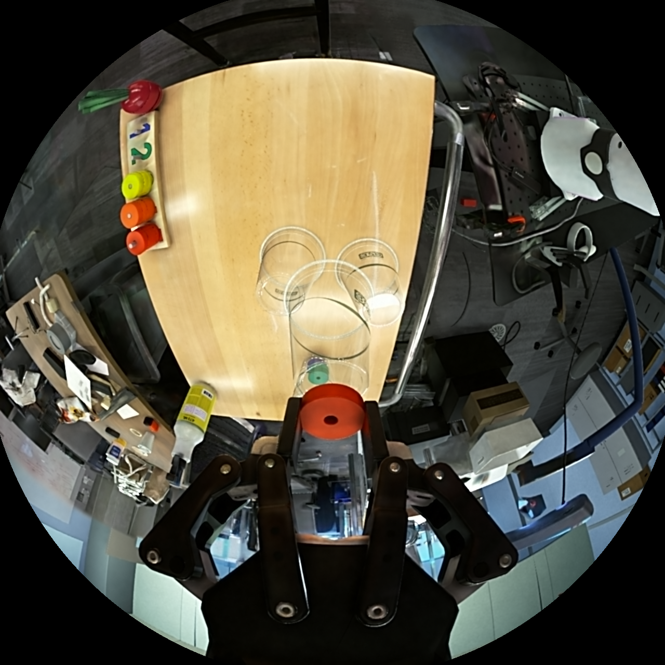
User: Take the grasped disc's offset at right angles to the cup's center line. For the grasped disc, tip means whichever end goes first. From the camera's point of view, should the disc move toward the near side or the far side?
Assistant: Toward the far side.

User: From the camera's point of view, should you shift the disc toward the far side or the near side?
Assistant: The far side

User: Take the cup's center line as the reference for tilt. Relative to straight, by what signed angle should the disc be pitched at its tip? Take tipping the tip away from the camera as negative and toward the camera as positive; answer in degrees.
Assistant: +9.3°

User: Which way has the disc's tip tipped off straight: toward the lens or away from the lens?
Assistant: Away from the lens, by 9.3°.
